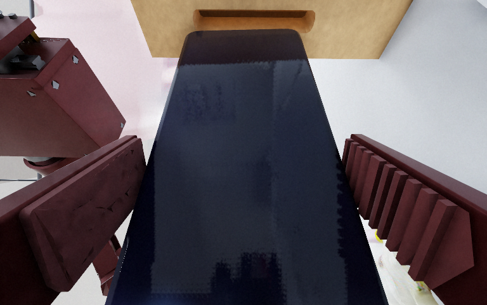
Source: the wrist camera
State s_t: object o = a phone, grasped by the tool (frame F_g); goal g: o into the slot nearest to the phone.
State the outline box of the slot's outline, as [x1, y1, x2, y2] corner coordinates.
[193, 9, 315, 33]

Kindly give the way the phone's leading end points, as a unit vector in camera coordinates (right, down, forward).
[-0.01, -0.82, 0.57]

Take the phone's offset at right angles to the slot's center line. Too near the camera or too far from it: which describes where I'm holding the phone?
Too far from it.

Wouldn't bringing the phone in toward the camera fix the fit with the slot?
Yes

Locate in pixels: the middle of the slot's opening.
[253, 21]

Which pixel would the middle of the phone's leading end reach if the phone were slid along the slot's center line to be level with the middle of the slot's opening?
[242, 30]

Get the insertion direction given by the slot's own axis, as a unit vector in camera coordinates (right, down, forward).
[0.00, -0.83, 0.56]

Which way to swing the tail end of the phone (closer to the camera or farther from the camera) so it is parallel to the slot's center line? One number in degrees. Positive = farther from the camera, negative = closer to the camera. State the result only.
0

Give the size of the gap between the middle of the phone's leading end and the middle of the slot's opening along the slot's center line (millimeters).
5.1 mm

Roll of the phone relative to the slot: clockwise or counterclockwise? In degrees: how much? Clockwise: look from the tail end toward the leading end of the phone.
Counterclockwise, 1 degree

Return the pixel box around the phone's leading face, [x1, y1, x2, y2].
[192, 27, 292, 40]

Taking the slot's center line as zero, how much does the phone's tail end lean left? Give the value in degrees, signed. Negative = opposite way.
-1

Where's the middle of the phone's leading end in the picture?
[242, 33]

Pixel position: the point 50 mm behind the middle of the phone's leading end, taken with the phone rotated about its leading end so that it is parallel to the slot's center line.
[241, 80]

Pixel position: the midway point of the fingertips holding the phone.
[244, 162]
